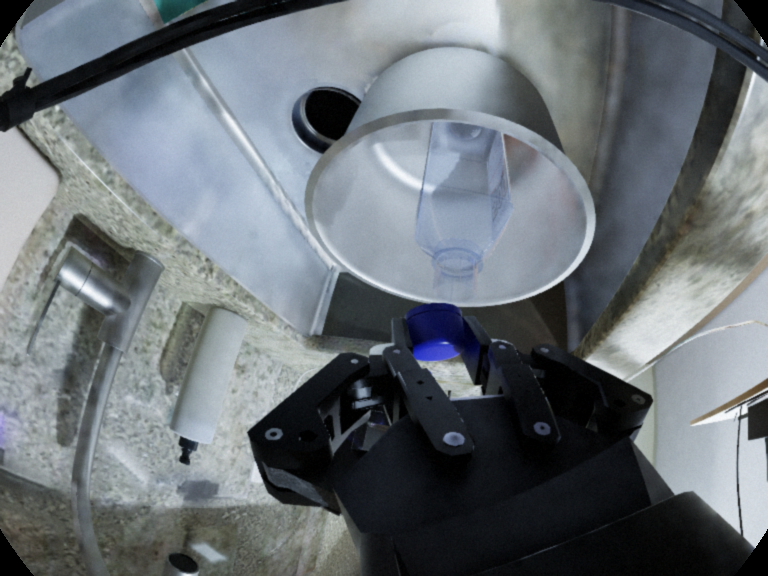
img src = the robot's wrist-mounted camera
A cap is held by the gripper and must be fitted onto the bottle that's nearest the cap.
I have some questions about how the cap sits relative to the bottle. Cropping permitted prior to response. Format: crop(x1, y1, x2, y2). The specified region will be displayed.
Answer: crop(360, 240, 510, 390)
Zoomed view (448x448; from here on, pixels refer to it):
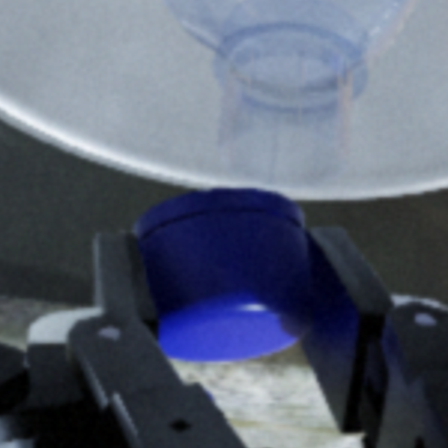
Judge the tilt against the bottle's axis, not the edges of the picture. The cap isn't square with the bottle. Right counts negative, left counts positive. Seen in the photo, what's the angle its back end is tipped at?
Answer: -13°
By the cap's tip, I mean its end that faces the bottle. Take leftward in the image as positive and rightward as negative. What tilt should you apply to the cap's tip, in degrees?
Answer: -13°
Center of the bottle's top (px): (282, 160)
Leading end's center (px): (218, 227)
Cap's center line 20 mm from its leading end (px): (228, 330)
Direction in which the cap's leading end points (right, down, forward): [-0.03, -0.86, 0.51]
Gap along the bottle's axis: 16.1 mm
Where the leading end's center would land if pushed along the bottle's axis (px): (228, 151)
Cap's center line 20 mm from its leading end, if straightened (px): (203, 330)
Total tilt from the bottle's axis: 13°
